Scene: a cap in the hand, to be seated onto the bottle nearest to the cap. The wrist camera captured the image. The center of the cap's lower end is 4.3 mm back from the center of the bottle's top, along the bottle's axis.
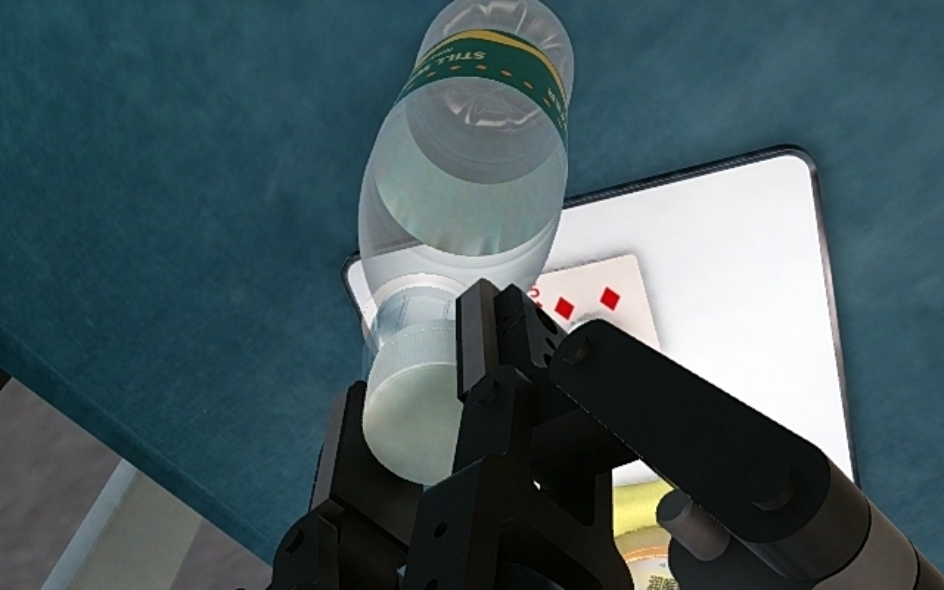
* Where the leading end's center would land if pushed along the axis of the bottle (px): (446, 367)
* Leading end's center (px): (443, 379)
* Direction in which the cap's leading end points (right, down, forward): [-0.01, -0.51, 0.86]
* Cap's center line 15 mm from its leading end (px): (441, 423)

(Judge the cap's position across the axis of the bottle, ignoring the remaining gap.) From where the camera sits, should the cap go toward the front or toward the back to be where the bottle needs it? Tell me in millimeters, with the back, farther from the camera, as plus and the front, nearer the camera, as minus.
+4.0 mm
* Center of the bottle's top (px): (416, 375)

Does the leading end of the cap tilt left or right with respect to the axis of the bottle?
Left

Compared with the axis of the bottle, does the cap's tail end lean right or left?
Right

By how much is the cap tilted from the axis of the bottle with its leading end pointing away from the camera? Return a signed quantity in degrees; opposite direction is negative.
+3.1
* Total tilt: 6.4°
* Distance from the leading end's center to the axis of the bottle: 7.1 mm
